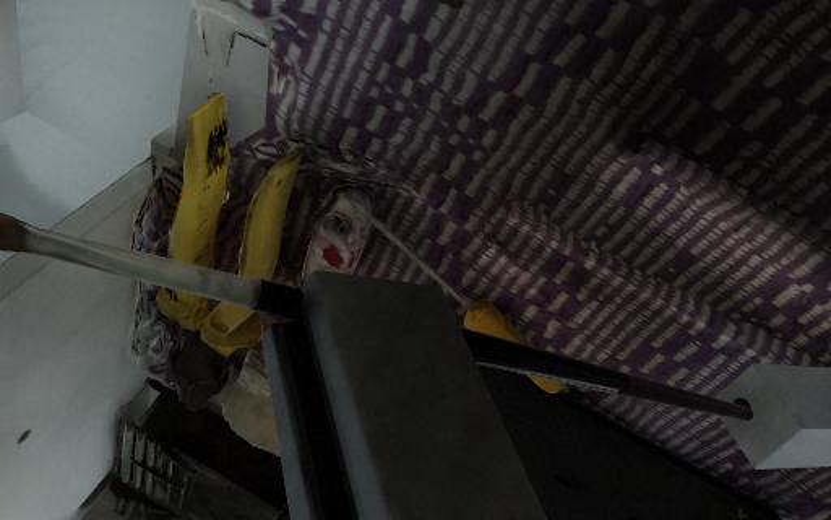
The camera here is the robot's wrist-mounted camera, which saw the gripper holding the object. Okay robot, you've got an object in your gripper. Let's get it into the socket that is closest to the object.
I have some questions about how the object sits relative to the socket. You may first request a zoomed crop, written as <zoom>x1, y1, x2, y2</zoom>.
<zoom>631, 300, 831, 500</zoom>
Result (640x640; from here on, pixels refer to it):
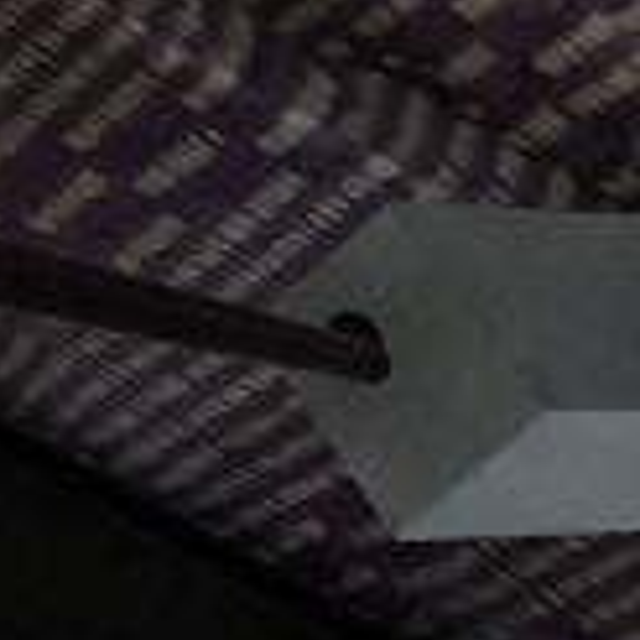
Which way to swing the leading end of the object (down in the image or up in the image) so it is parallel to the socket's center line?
up
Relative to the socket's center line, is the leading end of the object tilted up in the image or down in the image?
down
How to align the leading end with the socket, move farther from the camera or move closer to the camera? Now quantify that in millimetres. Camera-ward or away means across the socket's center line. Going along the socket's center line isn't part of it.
farther, 5.8 mm
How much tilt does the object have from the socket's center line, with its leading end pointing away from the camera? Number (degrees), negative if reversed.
10
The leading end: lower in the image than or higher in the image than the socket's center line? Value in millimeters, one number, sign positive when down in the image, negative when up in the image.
1.5
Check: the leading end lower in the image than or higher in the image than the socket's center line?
lower
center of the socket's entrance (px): (353, 347)
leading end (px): (379, 366)
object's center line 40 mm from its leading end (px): (74, 291)
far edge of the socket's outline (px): (324, 346)
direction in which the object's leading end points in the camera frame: [0.81, 0.26, 0.52]
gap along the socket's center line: 4.4 mm
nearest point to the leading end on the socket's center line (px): (316, 346)
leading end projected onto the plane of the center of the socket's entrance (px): (416, 366)
